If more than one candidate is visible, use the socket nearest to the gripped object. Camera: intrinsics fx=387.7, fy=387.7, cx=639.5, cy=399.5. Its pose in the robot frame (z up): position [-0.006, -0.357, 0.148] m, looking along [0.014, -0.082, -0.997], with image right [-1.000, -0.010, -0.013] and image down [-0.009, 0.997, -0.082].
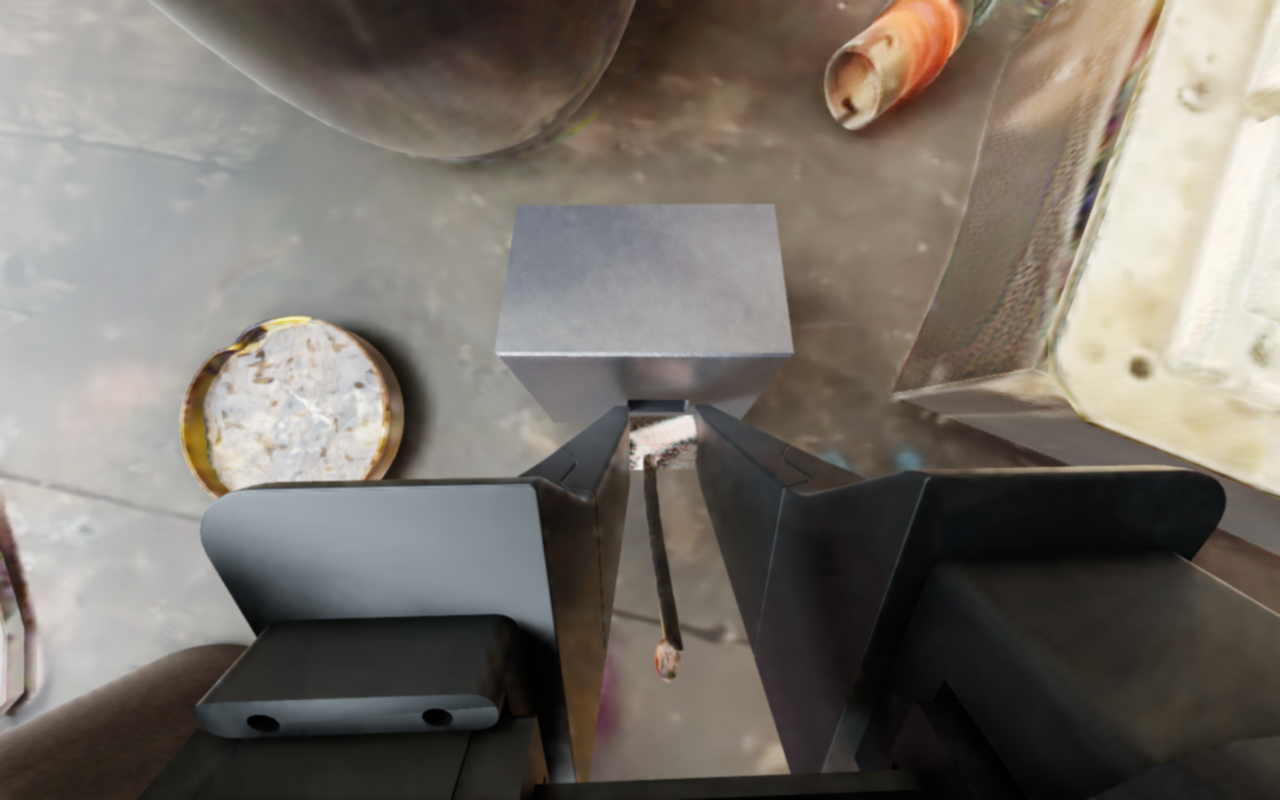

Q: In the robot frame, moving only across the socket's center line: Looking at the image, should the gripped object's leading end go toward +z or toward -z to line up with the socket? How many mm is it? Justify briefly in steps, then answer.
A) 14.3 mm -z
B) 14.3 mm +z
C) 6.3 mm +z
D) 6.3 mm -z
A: Move to the right ≈ -1.5 mm, along [-1.00, -0.01, 0.04]
Move further from the camera ≈ 6.4 mm, along [-0.04, 0.25, -0.97]
z: -1.5 × 0.04 + 6.4 × -0.97 = -6.3 mm
So: D
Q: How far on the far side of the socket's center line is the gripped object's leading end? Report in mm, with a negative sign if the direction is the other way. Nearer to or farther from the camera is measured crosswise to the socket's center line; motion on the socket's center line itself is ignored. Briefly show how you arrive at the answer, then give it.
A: Leading end at (661, 428), socket at (656, 406)
Gap along the axis ≈ 8.7 mm
Pushed straight in, it lands at (661, 399)
Its miss has a component of 7.0 px nearer to the camera
Scale that way ≈ 1.1 px/mm
Offset = 7.0 / 1.1 = 6.4 mm
So: -6.4
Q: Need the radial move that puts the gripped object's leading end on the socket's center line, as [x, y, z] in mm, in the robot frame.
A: [1.2, 1.6, -6.2]
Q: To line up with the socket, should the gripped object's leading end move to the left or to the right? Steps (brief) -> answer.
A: Leading end at (661, 428), socket at (656, 406)
Gap along the axis ≈ 8.7 mm
Pushed straight in, it lands at (661, 399)
Its miss has a component of 5.0 px to the right
Scale that way ≈ 3.39 px/mm
Offset = 5.0 / 3.39 = 1.5 mm
So: left
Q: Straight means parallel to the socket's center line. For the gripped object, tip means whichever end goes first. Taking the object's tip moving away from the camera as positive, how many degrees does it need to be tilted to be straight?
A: -26°
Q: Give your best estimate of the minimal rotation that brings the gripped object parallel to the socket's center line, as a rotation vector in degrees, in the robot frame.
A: [-26, 0, 0]
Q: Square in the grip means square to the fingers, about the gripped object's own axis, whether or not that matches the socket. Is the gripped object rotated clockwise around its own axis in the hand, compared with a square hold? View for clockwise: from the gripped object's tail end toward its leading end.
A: no
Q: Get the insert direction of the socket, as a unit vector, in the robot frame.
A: [0.00, -0.97, -0.25]
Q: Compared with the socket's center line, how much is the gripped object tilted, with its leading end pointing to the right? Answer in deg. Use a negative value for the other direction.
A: -1
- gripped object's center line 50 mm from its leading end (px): (666, 628)
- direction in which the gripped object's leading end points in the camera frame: [0.02, -0.70, 0.72]
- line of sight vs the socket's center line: 72 deg
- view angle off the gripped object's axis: 49 deg
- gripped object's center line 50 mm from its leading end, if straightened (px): (663, 632)
